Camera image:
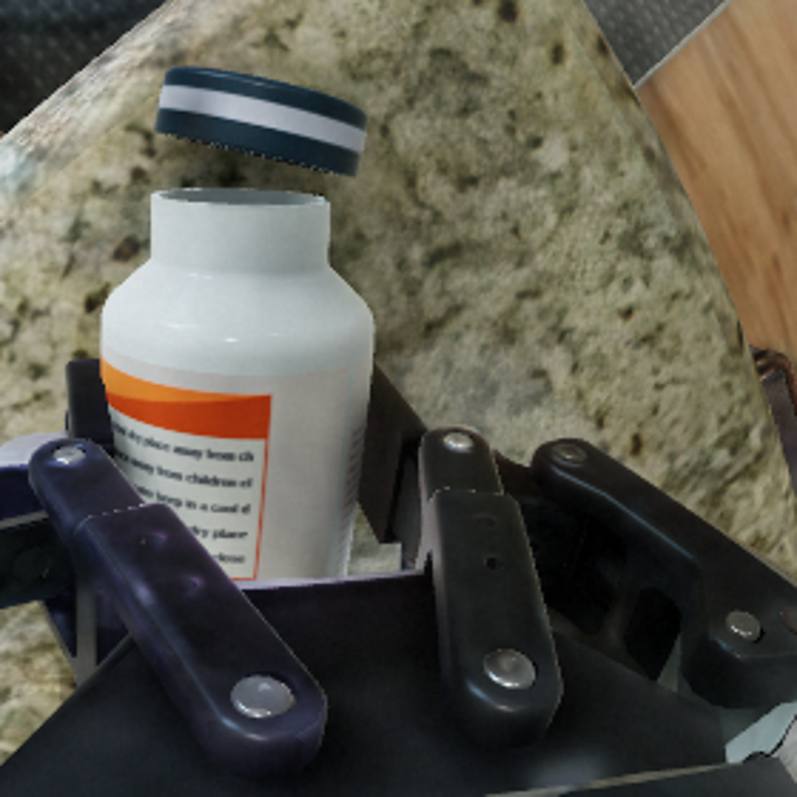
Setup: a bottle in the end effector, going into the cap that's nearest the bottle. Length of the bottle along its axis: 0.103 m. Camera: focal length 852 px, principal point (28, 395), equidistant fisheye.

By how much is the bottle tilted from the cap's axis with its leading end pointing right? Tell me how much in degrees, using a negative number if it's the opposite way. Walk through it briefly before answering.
Leading end at (240, 196)
50 mm back along its center line: (231, 460)
If it were straight, that would be at (179, 457)
The difference has a component of 51.5 px right
At about 5.21 px/mm, that's 51.5 / 5.21 = 9.9 mm
Its back end leans asin(9.9 / 50) = 11° that way, so its leading end points left
So: -11
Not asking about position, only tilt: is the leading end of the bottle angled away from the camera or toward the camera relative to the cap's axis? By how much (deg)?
3° toward
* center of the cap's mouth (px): (255, 154)
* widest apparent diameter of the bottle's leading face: 178 px
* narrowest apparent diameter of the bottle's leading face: 17 px
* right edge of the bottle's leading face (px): (329, 200)
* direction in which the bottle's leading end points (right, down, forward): [-0.03, -0.95, -0.32]
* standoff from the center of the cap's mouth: 8.0 mm
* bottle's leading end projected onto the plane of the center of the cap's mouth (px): (250, 152)
